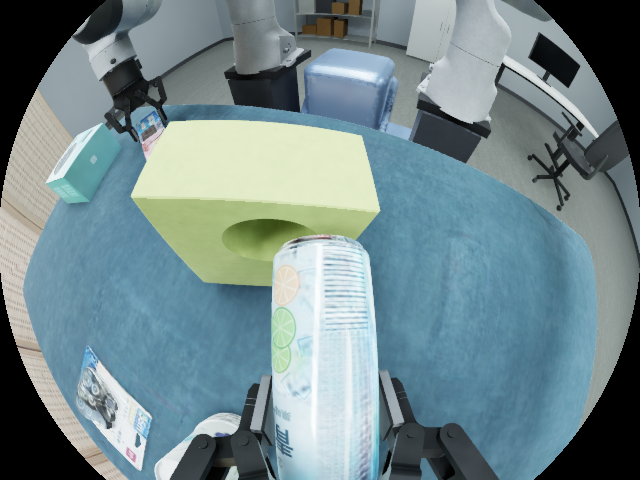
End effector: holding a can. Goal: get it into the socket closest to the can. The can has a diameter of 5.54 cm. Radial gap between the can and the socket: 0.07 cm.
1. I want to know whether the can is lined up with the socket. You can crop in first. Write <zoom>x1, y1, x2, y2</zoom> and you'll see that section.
<zoom>110, 100, 490, 480</zoom>
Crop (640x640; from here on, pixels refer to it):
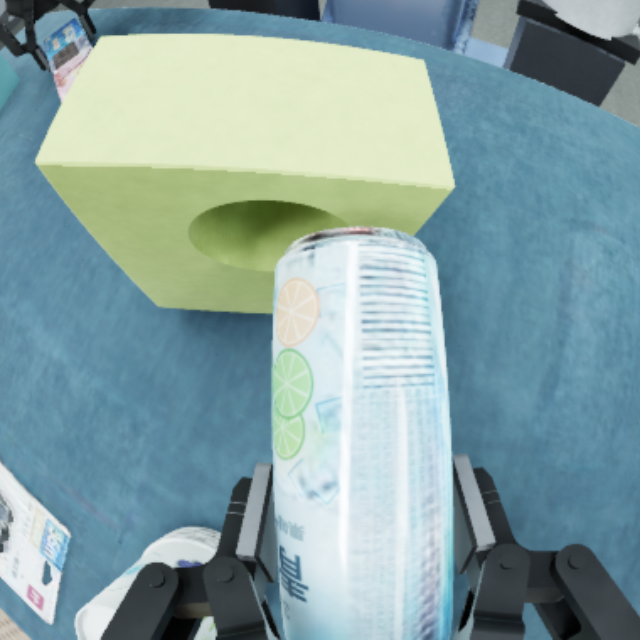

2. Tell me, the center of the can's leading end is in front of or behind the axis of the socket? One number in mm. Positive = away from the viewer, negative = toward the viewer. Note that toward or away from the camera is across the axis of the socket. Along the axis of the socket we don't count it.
6.2

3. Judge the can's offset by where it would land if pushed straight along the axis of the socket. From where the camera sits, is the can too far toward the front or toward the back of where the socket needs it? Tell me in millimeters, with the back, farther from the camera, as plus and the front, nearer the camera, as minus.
+6.2 mm

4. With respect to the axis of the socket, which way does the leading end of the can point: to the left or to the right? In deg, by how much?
Right, 1°

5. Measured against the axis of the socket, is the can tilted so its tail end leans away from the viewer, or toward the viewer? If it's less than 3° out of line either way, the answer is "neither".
neither

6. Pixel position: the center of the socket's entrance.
[271, 243]

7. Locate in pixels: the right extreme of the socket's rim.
[355, 242]

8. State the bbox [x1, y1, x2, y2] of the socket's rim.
[188, 200, 355, 271]

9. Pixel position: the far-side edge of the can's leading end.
[349, 278]

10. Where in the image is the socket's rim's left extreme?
[191, 243]

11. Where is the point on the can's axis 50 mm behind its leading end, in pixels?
[360, 402]

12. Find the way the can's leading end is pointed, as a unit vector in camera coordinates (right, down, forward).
[-0.03, -0.91, 0.42]

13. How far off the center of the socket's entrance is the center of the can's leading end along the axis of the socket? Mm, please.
2.5 mm

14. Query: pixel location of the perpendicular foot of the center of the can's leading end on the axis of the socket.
[271, 250]

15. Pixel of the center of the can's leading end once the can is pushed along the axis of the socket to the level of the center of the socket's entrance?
[355, 250]
